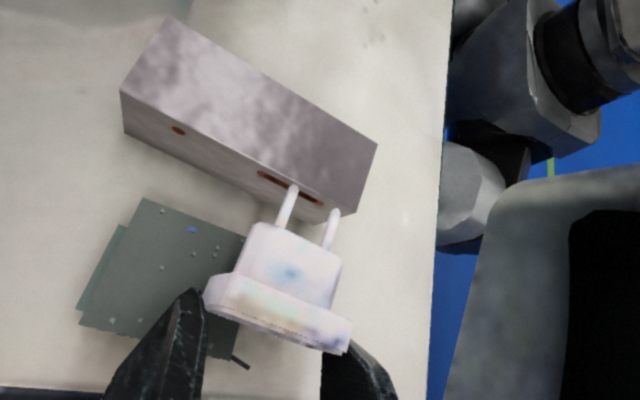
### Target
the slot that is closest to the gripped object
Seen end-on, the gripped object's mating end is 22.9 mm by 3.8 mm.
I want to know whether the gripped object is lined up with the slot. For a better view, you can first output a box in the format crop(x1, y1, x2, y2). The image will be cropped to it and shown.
crop(190, 100, 460, 370)
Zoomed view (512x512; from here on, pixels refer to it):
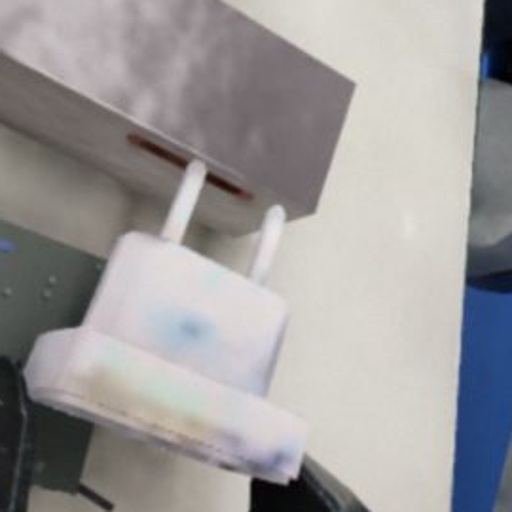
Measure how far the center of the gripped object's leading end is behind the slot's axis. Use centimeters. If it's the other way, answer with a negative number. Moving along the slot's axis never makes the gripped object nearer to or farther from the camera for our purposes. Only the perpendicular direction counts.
-0.64
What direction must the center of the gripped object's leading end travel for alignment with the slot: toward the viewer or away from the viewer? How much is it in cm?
away, 0.64 cm
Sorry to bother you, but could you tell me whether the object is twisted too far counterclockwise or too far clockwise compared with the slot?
Clockwise
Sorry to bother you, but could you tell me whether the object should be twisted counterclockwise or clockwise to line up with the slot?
Counterclockwise
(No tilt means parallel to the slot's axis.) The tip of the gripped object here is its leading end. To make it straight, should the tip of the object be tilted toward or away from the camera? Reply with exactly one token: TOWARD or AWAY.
TOWARD
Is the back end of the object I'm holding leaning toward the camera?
Yes.
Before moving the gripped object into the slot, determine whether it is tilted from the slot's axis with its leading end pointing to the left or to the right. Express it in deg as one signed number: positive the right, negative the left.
-1
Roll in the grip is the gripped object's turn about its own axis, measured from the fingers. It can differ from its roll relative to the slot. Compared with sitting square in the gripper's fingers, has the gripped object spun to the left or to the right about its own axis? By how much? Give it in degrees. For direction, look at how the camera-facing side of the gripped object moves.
right, 3°
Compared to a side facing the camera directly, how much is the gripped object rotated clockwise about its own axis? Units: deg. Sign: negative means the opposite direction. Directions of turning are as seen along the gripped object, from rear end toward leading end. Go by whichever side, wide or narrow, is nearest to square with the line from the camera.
24
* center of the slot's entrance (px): (191, 168)
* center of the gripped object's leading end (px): (240, 185)
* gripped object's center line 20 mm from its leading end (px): (206, 280)
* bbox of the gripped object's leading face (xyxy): [186, 155, 291, 213]
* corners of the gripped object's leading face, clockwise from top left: (186, 160), (195, 155), (291, 209), (280, 213)
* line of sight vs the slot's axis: 69°
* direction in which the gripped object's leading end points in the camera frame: [0.30, -0.86, 0.41]
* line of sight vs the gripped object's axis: 66°
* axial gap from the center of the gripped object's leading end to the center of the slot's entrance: 0.20 cm
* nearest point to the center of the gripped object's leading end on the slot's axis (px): (187, 177)
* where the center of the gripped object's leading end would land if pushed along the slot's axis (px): (243, 176)
